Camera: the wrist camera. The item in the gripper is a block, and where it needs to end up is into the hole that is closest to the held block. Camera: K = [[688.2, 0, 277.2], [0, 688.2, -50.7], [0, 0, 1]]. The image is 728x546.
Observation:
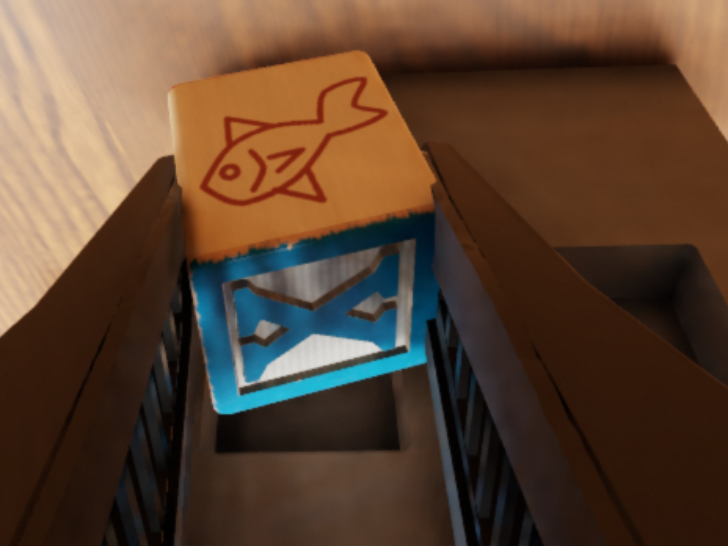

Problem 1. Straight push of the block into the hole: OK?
Not yet. Tilt the block's tail end 5° toward the camera, pivoting on its leading end. Roll it 13° clockwise, as seen from its tail end. Shift the block 0.6 mm left and 2.3 mm away from the camera. Then guide it straight in.
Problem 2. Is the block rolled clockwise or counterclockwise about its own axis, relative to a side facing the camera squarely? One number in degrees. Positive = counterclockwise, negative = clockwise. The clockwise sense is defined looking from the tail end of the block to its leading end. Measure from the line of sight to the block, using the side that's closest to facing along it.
11
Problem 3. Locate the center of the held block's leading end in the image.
(302, 286)
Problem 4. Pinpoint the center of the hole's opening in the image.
(302, 341)
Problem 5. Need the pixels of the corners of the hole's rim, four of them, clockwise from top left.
(216, 255), (385, 251), (411, 450), (198, 453)
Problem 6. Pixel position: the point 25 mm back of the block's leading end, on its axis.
(294, 164)
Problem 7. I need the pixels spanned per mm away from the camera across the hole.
6.2
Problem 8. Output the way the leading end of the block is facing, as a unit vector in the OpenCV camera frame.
[0.06, 0.87, 0.49]
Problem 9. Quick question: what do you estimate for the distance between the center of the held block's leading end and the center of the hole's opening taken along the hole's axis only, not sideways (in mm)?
20.3 mm
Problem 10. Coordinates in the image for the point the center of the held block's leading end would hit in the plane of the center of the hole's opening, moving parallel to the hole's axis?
(307, 355)
